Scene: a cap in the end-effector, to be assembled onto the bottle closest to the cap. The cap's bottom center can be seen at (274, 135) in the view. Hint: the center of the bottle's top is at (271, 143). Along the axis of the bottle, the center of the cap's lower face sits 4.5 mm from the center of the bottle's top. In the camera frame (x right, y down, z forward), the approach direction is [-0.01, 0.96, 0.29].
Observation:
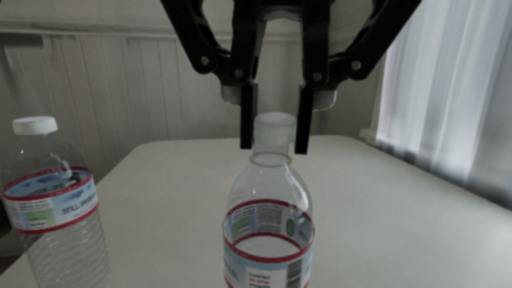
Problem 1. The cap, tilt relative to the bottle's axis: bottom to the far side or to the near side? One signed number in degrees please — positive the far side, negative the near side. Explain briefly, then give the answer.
If it were straight, the cap would be seen about 75° from end-on
It's seen about 65° from end-on
Its top leans 75 - 65 = 10° to the near side, so its bottom points to the far side
Answer: 10

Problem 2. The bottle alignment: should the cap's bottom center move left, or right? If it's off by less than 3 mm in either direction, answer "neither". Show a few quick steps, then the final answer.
Bottom at (274, 135), bottle at (271, 143)
Gap along the axis ≈ 4.5 mm
Pushed straight on, it lands at (274, 142)
Its miss has a component of 3.5 px right
Scale that way ≈ 1.56 px/mm
Offset = 3.5 / 1.56 = 2.2 mm
Answer: neither
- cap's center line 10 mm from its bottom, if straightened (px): (275, 120)
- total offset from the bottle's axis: 3.4 mm
